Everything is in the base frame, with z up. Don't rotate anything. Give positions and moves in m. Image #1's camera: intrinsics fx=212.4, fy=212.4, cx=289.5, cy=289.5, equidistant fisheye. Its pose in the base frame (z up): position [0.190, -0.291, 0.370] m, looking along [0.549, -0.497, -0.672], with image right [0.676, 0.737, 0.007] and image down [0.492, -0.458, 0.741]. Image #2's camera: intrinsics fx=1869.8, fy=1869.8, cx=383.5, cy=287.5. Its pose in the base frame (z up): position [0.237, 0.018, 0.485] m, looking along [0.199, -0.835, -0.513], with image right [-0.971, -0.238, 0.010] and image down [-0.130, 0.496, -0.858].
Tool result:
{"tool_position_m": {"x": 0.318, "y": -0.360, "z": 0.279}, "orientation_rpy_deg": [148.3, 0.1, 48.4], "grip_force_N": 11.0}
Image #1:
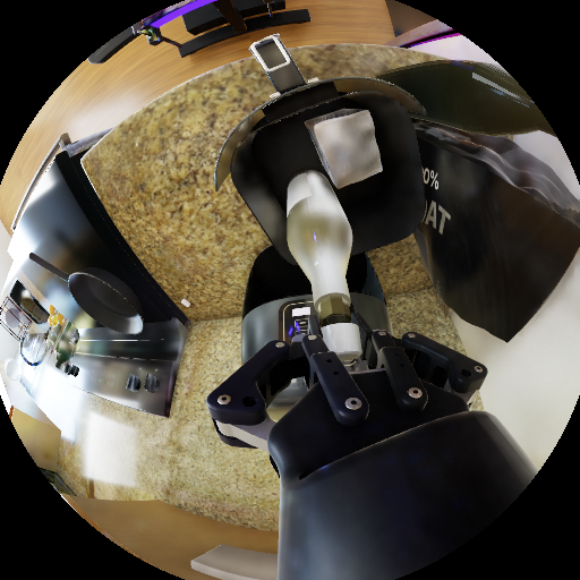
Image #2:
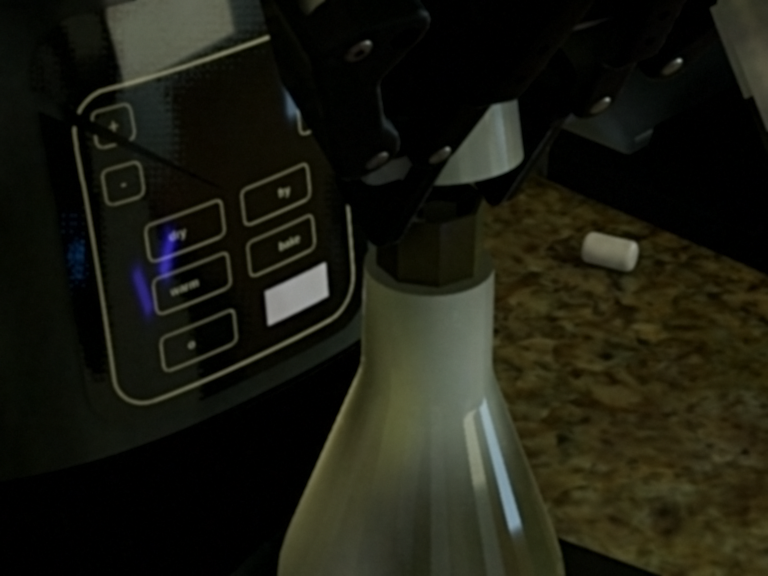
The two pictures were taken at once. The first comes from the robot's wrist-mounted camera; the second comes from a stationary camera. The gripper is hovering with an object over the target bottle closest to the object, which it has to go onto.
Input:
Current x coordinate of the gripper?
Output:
0.318
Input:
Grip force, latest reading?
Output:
11.0 N
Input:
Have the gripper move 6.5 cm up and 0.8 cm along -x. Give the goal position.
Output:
{"x": 0.310, "y": -0.360, "z": 0.344}
